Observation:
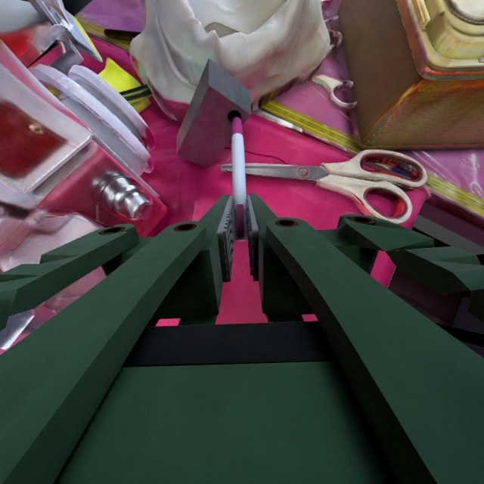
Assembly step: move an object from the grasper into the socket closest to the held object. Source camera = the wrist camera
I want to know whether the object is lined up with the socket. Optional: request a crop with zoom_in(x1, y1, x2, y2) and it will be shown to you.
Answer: zoom_in(180, 80, 280, 180)
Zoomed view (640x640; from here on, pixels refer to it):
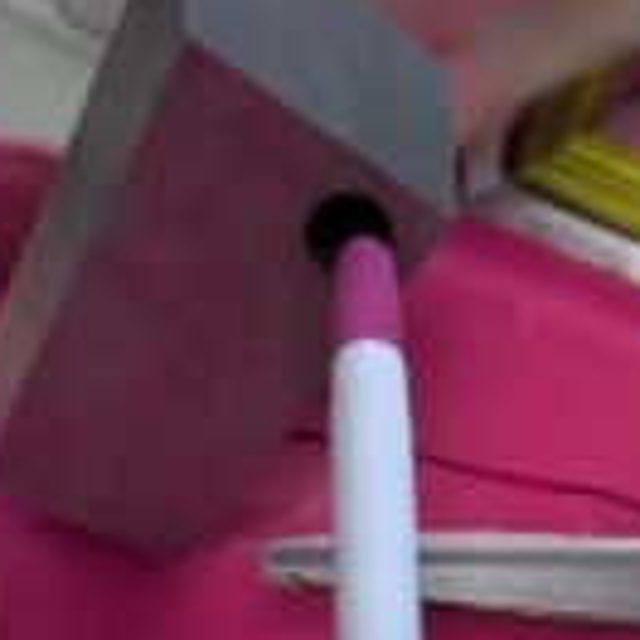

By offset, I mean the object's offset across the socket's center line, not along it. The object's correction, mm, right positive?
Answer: -1.8 mm

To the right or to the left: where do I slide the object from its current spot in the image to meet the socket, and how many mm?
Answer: To the left, 1.8 mm

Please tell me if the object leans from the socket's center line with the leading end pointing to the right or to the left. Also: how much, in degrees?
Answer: 0°
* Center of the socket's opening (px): [348, 235]
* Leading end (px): [363, 251]
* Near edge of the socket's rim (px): [346, 194]
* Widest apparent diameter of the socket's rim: 84 px
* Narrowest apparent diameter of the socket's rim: 79 px
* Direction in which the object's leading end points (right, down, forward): [-0.04, -0.98, 0.21]
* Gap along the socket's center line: 2.7 mm
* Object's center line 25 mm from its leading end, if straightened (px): [371, 429]
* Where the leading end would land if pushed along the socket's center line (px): [363, 233]
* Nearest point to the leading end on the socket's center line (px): [349, 253]
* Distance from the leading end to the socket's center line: 1.8 mm
